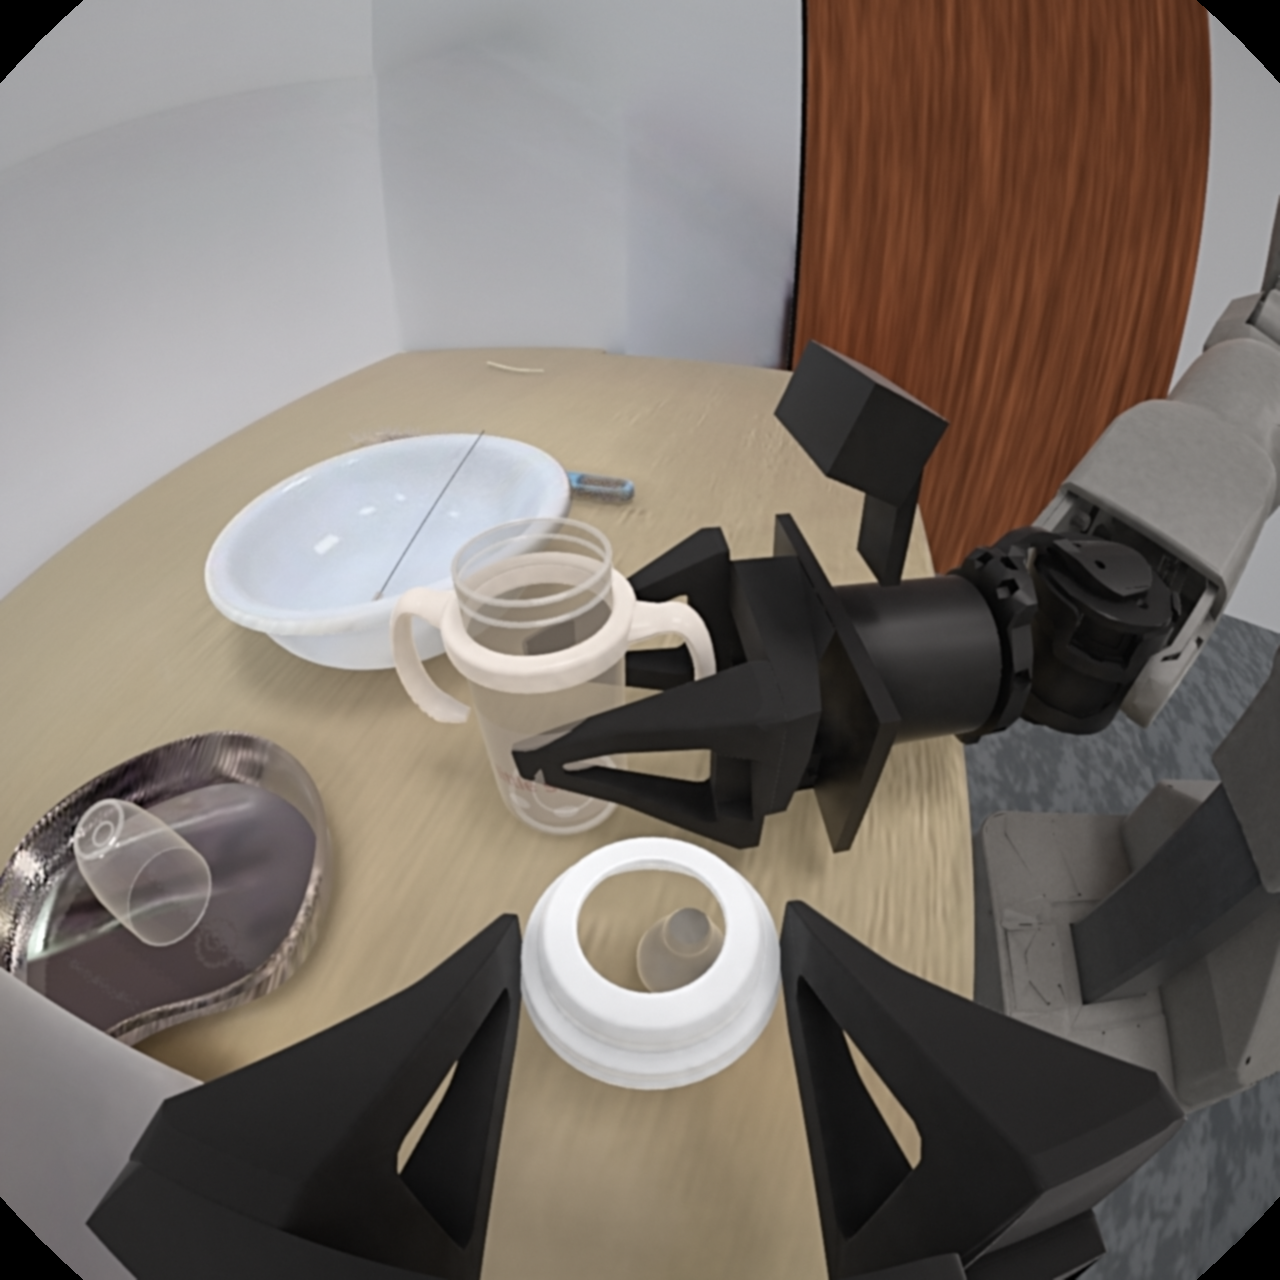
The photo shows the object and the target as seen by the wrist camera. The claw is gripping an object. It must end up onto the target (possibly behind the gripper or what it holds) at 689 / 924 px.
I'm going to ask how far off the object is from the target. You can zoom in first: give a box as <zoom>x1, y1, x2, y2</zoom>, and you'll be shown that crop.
<zoom>490, 790, 870, 1170</zoom>
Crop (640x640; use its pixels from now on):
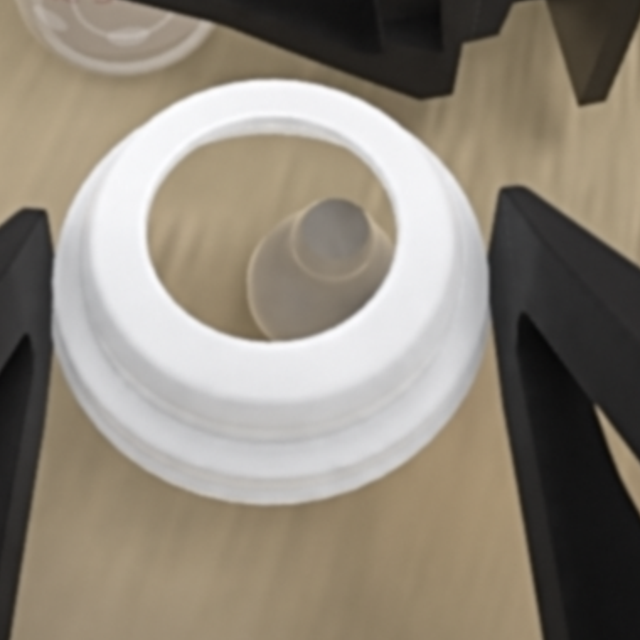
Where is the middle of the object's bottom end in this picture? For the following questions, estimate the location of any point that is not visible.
(270, 297)
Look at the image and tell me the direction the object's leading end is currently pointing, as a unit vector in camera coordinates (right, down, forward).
[0.00, 0.77, 0.64]
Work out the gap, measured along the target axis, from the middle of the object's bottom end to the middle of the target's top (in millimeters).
16.1
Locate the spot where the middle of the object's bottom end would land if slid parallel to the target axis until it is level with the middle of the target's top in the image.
(268, 332)
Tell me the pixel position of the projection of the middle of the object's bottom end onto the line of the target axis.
(344, 180)
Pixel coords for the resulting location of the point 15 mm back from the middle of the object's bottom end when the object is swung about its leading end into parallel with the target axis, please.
(272, 256)
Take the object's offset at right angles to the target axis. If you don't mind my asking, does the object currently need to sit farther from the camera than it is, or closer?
farther
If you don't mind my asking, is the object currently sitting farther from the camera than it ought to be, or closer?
closer
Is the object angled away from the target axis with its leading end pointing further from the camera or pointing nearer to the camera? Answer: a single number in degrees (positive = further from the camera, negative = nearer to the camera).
-1
